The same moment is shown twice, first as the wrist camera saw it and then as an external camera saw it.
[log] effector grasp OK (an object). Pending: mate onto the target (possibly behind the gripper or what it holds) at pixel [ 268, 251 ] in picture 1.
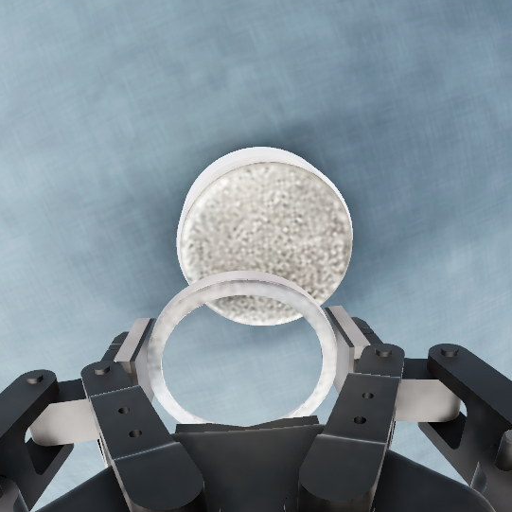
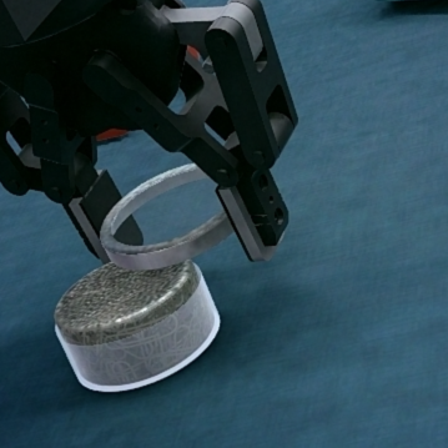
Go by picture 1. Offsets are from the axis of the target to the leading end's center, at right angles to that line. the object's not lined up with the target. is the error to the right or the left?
to the left

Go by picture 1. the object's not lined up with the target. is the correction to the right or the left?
to the right

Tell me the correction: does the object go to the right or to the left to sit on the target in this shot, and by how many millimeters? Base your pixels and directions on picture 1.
To the right, 14.5 millimeters

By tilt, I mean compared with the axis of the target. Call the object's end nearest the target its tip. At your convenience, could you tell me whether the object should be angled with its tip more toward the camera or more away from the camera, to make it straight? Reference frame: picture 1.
Toward

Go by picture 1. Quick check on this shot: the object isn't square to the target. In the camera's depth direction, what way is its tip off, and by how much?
Away from the camera, 5°

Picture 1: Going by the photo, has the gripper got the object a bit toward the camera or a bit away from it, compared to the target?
A bit away from the camera, 33.6 mm.
